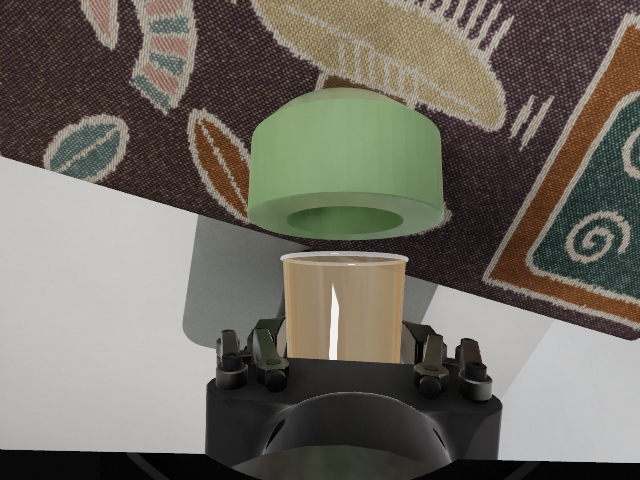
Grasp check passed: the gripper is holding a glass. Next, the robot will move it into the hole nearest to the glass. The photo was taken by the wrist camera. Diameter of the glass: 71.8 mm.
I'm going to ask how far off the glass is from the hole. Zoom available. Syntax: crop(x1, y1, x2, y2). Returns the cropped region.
crop(210, 80, 500, 370)
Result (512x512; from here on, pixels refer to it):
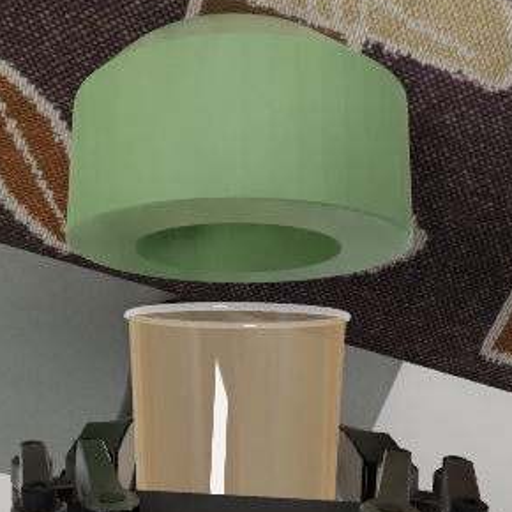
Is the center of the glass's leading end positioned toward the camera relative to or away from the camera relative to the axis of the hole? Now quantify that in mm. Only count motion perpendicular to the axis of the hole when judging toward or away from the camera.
Unclear from this view: probably between 30 mm toward and 18 mm toward. A closer look or another angle would help.
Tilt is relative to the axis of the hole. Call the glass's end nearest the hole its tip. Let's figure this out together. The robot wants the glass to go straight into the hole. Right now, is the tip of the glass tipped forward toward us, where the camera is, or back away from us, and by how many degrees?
Forward toward us, 3 degrees.
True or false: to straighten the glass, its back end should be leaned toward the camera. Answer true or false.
true
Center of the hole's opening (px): [236, 251]
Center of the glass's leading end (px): [236, 313]
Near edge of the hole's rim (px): [236, 222]
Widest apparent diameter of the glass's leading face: 225 px
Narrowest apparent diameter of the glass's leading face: 21 px
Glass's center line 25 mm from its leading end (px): [235, 392]
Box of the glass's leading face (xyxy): [125, 301, 350, 322]
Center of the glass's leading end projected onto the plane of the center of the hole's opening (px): [236, 234]
